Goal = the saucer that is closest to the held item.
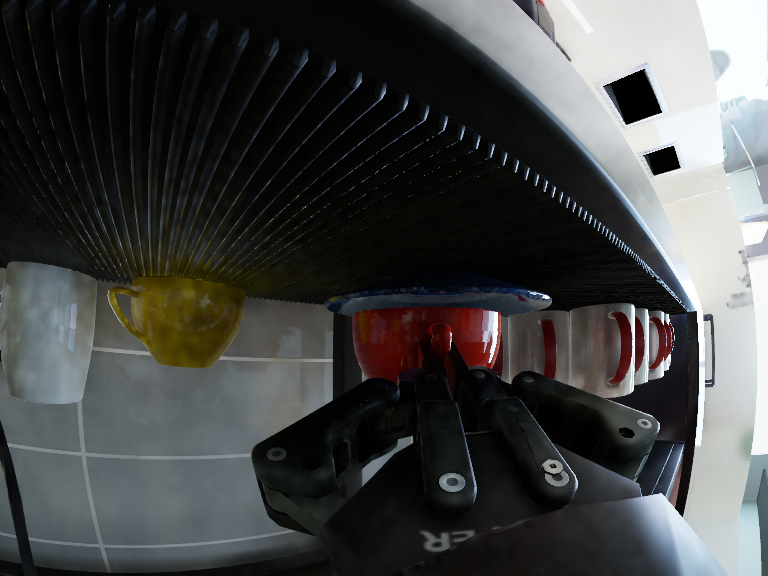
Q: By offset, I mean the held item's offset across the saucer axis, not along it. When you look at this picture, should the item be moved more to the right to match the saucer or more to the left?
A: right
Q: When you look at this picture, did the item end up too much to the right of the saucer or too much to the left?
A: left
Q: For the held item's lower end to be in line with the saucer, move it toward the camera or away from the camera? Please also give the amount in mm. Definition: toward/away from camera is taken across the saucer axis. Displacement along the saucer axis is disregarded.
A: Unclear from this view: probably between 7.0 mm toward and 18.0 mm away. A closer look or another angle would help.
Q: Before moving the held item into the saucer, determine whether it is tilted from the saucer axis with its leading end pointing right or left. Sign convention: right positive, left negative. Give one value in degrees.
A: 1
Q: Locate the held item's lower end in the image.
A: (426, 314)
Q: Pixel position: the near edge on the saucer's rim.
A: (436, 292)
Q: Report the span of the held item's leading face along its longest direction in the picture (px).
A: 148 px
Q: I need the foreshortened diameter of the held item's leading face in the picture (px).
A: 15 px
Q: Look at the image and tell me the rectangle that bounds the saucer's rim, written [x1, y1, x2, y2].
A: [329, 292, 540, 317]
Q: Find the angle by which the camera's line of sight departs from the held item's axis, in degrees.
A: 85 degrees
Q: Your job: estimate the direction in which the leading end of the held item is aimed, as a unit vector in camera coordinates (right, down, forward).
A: [0.01, -0.99, 0.17]
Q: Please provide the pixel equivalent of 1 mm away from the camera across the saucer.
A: 0.2
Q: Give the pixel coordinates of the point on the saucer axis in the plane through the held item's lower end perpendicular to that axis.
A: (435, 314)
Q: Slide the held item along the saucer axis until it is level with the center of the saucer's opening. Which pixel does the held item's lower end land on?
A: (426, 309)
